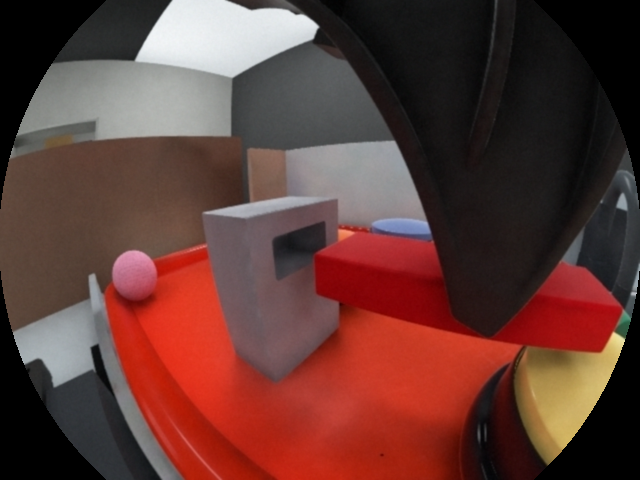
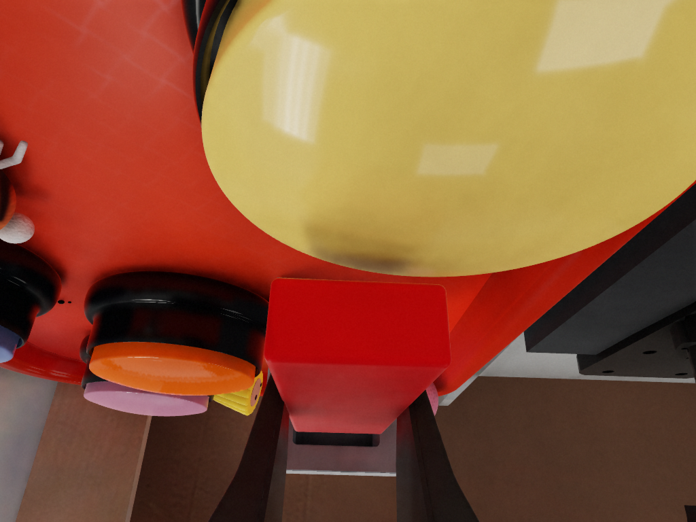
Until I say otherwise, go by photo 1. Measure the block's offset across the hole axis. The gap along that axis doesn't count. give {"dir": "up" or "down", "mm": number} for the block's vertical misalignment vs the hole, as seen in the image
{"dir": "down", "mm": 1.5}

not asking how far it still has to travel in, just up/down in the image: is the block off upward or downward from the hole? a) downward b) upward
a

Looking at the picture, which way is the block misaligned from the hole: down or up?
Down
